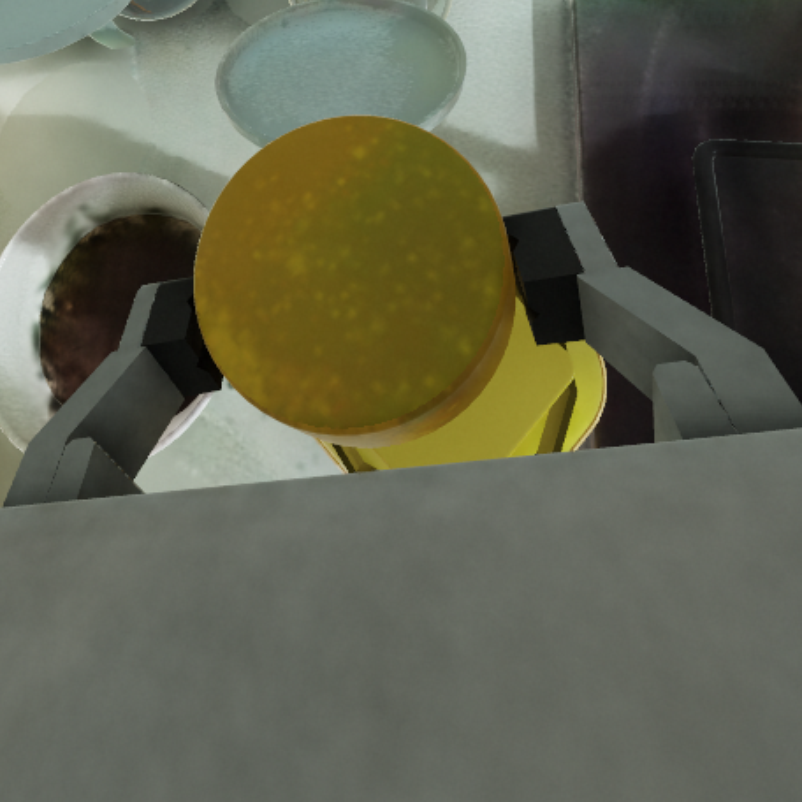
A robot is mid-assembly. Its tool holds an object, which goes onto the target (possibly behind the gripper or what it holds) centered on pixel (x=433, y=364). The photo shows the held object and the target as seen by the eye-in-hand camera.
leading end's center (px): (361, 281)
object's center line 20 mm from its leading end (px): (336, 249)
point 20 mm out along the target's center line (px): (433, 362)
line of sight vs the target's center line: 0.8°
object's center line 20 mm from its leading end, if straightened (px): (350, 267)
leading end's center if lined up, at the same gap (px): (433, 363)
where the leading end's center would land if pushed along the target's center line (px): (364, 286)
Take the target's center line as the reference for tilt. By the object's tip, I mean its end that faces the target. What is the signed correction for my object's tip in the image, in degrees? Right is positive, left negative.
-7.0°
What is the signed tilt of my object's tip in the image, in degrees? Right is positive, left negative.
7.0°
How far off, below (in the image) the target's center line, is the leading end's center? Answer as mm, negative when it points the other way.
-16.1
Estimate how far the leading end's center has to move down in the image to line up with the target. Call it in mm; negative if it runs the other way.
16.1
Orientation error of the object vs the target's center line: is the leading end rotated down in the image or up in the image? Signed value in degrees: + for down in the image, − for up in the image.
9.7
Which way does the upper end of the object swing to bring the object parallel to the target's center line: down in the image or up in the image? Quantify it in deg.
down, 9.7°
